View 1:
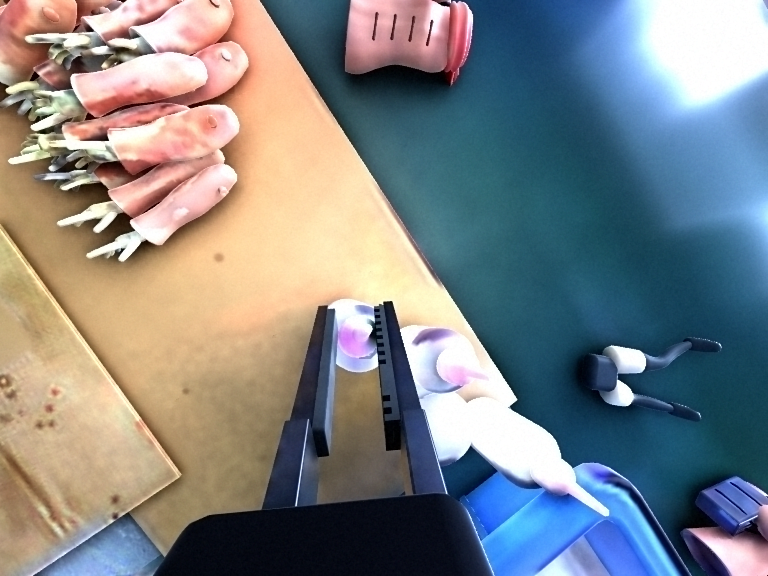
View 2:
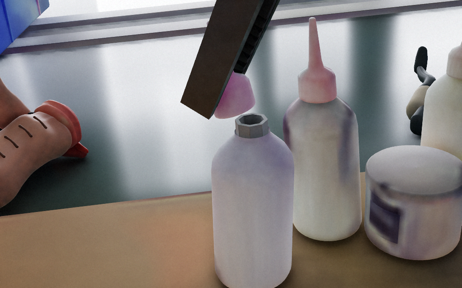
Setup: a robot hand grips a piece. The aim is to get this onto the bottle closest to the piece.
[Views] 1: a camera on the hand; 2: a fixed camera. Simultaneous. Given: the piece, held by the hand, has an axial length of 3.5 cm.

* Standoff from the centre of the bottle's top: 4.9 mm
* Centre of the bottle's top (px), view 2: [251, 119]
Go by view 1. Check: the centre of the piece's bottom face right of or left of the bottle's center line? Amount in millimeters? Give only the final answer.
4.1 mm left
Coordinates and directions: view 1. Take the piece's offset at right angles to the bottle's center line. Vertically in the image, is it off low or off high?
High
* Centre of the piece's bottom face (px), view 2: [235, 110]
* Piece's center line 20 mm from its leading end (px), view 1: [361, 332]
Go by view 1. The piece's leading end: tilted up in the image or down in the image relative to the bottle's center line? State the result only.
Down
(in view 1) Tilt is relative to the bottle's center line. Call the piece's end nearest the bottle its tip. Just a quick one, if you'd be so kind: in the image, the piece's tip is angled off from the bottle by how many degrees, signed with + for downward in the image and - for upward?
+13.6°
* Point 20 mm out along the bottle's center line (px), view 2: [247, 70]
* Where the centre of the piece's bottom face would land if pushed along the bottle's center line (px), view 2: [236, 122]
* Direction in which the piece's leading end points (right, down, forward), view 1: [-0.17, 0.23, 0.96]
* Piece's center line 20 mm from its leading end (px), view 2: [220, 60]
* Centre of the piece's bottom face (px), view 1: [356, 337]
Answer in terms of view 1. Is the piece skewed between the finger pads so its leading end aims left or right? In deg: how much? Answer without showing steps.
7.5° left
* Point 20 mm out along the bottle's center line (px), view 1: [370, 354]
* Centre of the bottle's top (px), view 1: [365, 345]
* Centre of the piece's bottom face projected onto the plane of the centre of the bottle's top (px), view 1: [356, 335]
